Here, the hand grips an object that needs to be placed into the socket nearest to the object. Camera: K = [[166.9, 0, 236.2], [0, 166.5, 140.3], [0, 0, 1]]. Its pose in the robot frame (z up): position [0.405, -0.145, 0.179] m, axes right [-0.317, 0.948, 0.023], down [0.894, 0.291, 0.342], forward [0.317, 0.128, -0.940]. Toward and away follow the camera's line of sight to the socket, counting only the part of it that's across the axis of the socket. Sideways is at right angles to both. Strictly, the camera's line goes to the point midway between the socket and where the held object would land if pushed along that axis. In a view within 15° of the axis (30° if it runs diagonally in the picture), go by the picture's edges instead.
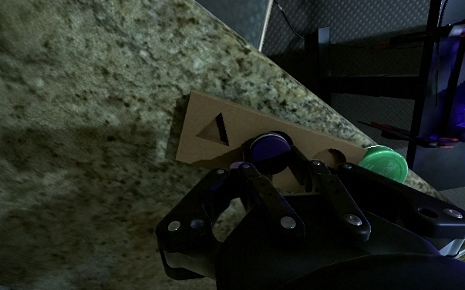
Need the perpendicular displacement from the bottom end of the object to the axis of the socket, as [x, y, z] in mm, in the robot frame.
[-2.7, 5.4, 0.0]

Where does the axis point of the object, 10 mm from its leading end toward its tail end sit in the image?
(270, 155)

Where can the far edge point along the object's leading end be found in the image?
(276, 166)

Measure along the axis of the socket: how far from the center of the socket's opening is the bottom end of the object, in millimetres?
0.6 mm

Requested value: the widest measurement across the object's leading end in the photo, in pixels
40 px

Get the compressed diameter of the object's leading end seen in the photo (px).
36 px

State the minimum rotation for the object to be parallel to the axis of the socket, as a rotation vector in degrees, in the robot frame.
[0, 0, 0]

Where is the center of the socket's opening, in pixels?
(273, 150)

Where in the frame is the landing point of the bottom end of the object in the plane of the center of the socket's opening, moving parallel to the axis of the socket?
(267, 150)

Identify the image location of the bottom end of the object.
(267, 151)

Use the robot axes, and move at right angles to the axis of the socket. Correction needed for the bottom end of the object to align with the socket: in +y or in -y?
+y

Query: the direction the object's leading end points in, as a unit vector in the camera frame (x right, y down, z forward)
[-0.02, -0.34, 0.94]

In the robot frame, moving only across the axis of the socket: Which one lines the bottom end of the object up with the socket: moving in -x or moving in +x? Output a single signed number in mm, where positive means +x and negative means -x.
-2.7

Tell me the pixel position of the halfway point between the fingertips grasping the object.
(268, 154)

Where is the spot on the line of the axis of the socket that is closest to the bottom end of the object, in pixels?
(273, 150)

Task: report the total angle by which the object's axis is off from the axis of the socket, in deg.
0 degrees

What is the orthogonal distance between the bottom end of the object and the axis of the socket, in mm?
6.0 mm
